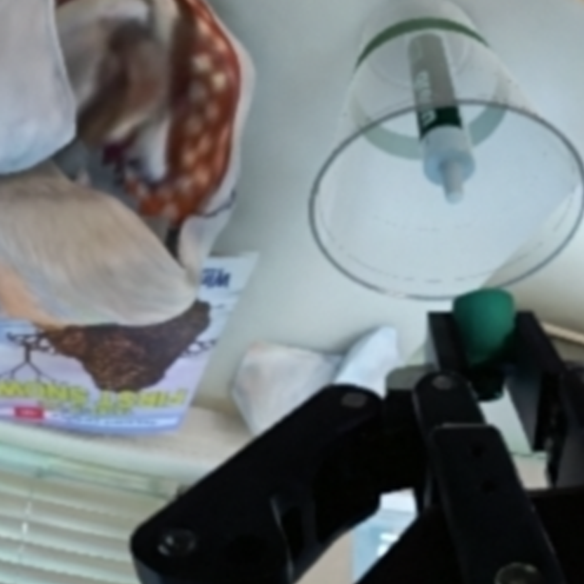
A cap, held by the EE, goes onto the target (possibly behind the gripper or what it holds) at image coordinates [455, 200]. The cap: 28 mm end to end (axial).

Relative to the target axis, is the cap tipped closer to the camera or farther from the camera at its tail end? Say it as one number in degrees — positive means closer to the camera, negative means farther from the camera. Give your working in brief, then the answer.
Leading end at [482, 300]
20 mm back along its center line: [484, 370]
If it were straight, that would be at [492, 363]
The difference has a component of 7.7 px farther from the camera
At about 1.9 px/mm, that's 7.7 / 1.9 = 4.1 mm
Its tail end leans asin(4.1 / 20) = 12° that way, so its leading end points closer to the camera
So: -12
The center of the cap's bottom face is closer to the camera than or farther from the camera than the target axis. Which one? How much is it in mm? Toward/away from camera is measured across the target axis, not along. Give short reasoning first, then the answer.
Leading end at [482, 300], target at [455, 200]
Gap along the axis ≈ 41.9 mm
Pushed straight on, it lands at [462, 193]
Its miss has a component of 6.4 px closer to the camera
Scale that way ≈ 2.23 px/mm
Offset = 6.4 / 2.23 = 2.9 mm
So: 2.9 mm closer
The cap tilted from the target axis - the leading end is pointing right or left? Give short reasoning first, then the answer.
Leading end at [482, 300]
20 mm back along its center line: [484, 370]
If it were straight, that would be at [492, 363]
The difference has a component of 9.0 px left
At about 3.86 px/mm, that's 9.0 / 3.86 = 2.3 mm
Its tail end leans asin(2.3 / 20) = 7° that way, so its leading end points right
So: right
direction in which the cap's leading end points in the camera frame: [0.05, -0.92, 0.39]
